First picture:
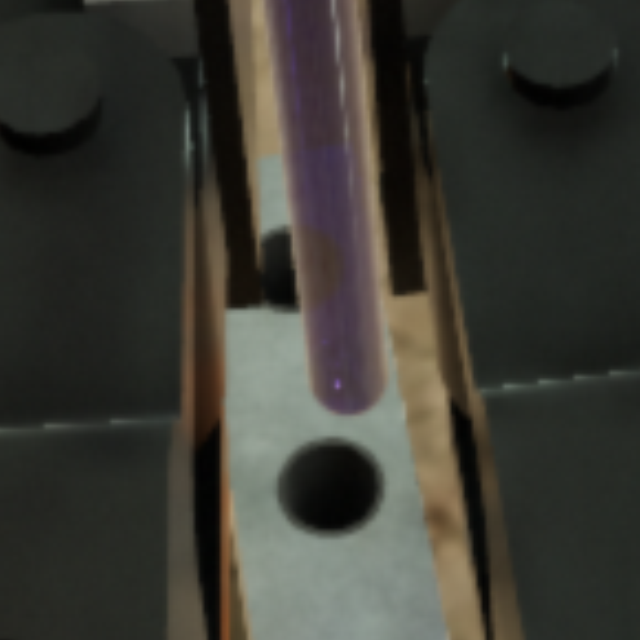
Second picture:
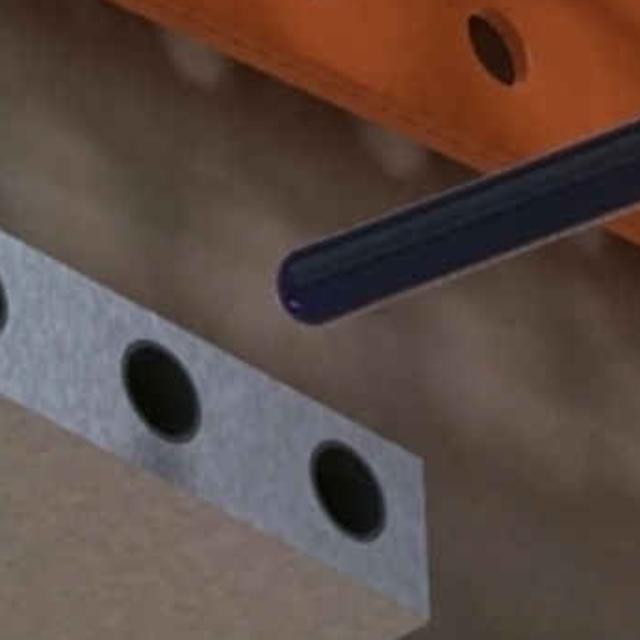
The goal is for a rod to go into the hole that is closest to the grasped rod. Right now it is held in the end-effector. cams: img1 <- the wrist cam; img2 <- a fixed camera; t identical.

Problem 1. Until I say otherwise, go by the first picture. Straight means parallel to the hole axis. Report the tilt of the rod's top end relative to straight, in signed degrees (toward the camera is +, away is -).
+10°
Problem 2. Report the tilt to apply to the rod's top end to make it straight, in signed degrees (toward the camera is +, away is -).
-10°
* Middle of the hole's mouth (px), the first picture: (331, 486)
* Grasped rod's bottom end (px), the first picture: (349, 388)
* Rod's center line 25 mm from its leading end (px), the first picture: (335, 248)
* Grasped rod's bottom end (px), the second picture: (281, 298)
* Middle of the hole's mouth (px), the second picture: (161, 391)
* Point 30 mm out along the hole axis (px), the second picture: (445, 231)
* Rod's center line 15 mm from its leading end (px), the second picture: (447, 235)
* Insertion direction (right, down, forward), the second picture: [-0.71, 0.41, 0.57]
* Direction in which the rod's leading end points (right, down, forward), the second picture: [-0.83, 0.32, 0.47]
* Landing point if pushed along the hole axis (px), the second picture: (160, 367)
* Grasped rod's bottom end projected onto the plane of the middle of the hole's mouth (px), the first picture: (358, 481)
